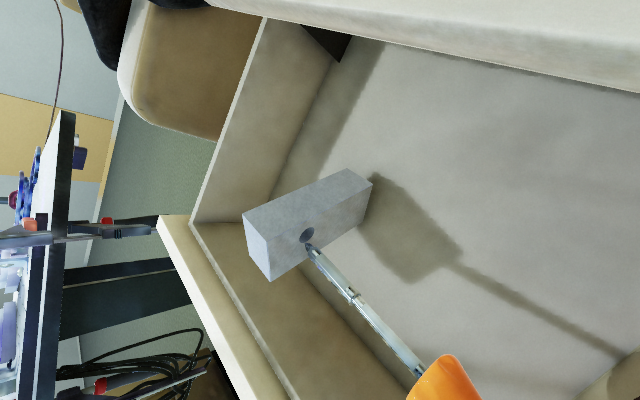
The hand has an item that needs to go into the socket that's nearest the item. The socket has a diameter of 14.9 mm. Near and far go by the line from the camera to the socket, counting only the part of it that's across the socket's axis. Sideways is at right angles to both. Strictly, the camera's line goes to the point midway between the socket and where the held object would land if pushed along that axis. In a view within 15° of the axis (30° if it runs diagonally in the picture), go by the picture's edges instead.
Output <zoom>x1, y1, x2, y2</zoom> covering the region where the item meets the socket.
<zoom>270, 190, 370, 290</zoom>
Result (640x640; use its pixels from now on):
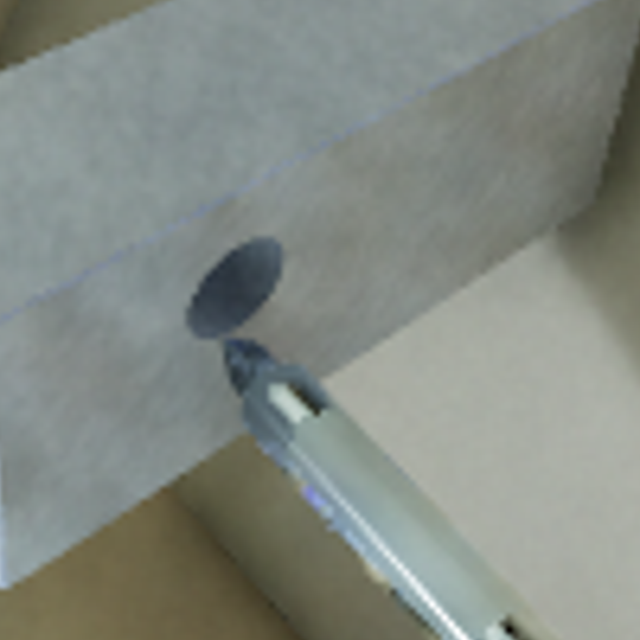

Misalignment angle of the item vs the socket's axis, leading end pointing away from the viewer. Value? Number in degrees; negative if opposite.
12

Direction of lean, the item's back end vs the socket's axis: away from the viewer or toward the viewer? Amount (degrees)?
Toward, 12°

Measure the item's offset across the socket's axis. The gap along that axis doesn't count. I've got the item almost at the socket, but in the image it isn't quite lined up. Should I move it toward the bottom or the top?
top

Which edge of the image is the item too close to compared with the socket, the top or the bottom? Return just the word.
bottom
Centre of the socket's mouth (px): (236, 289)
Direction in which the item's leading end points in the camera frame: [-0.55, -0.43, 0.72]
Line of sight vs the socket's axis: 60°
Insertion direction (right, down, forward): [-0.66, -0.52, 0.55]
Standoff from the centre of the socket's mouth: 2.6 mm
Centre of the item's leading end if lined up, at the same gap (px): (251, 302)
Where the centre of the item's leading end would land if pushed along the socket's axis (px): (210, 326)
